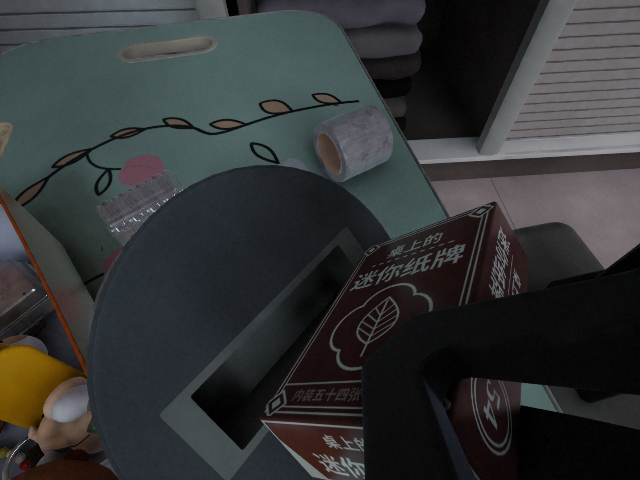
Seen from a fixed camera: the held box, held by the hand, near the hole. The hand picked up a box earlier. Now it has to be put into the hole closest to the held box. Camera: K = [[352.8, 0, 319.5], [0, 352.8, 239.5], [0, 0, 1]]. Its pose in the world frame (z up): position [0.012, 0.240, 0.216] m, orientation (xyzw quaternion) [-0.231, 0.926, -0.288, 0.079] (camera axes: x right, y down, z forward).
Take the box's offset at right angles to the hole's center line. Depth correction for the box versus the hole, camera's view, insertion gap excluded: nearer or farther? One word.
nearer
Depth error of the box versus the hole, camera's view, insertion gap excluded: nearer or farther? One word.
farther
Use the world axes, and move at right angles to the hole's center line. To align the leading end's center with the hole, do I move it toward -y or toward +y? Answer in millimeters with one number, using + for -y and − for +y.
-2.5
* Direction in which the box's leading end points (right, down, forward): [-0.69, 0.30, 0.66]
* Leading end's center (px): (345, 338)
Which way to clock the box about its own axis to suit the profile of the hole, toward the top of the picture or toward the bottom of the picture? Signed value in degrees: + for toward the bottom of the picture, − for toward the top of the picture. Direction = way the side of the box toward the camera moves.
+1
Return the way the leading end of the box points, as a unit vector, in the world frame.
[0.67, 0.21, -0.71]
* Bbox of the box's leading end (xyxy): [256, 247, 397, 478]
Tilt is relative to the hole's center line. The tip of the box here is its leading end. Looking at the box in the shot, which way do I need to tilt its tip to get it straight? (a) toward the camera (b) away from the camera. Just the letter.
b
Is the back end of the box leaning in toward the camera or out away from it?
away
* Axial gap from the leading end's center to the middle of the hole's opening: 21.0 mm
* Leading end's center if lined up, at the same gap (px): (335, 342)
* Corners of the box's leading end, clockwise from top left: (367, 247), (397, 291), (311, 478), (256, 417)
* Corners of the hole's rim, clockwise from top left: (338, 244), (371, 291), (242, 451), (189, 396)
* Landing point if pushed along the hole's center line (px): (304, 331)
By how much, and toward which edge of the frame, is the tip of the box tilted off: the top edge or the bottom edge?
13° toward the bottom edge
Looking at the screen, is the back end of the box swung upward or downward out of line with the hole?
upward
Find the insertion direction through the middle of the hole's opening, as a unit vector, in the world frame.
[0.66, -0.06, -0.74]
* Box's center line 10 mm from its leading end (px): (374, 333)
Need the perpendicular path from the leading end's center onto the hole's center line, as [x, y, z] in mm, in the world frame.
[1.6, 2.5, 1.2]
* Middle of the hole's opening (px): (296, 334)
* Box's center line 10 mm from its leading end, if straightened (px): (370, 342)
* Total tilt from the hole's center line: 16°
